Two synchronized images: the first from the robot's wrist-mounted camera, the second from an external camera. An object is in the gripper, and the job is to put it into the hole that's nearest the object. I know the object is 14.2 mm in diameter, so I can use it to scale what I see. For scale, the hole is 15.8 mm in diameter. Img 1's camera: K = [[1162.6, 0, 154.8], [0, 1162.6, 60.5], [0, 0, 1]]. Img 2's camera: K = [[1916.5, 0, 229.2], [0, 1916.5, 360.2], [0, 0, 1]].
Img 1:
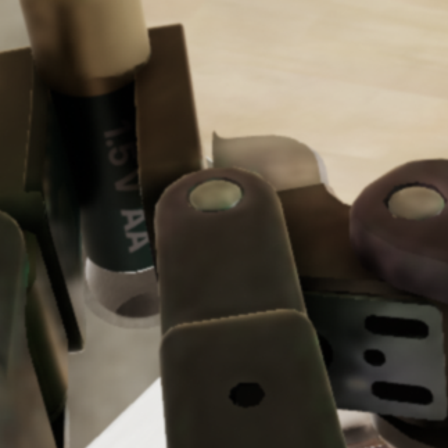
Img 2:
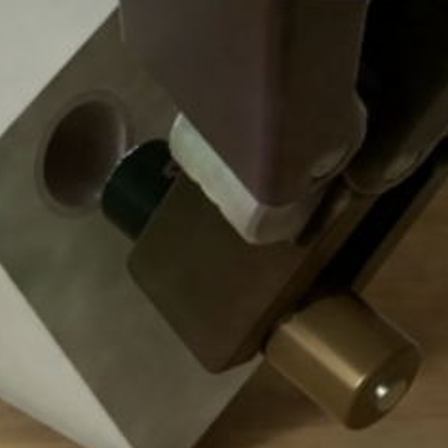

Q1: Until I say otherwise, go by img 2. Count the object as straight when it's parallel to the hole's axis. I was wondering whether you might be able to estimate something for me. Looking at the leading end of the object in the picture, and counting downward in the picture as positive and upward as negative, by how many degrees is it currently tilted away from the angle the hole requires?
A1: -14°

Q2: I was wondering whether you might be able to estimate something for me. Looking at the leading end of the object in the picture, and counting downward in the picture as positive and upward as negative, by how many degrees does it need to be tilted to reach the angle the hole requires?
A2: +14°

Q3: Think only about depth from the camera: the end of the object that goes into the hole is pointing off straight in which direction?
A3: Toward the camera

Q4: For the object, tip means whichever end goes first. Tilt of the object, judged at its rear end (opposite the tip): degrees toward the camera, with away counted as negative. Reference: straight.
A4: -9°
